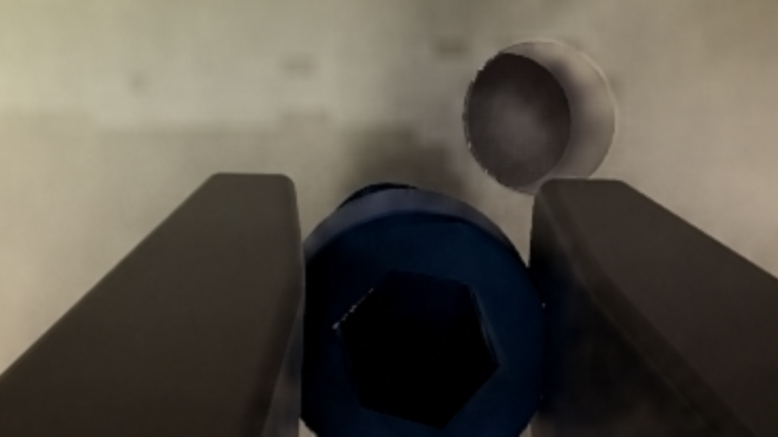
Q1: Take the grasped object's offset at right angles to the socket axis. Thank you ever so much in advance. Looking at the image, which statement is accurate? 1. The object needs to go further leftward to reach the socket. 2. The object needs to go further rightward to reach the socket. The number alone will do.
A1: 2

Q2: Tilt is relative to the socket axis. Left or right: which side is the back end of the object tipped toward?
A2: Left

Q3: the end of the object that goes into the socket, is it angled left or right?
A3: right

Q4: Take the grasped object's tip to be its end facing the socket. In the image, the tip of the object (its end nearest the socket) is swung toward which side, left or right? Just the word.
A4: right

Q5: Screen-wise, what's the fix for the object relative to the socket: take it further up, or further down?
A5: Take it further up on the screen.

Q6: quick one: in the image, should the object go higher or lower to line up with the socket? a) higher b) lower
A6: a

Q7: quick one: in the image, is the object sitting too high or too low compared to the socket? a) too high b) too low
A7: b

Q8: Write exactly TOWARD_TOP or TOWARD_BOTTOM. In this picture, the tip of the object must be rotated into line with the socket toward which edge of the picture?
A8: TOWARD_BOTTOM
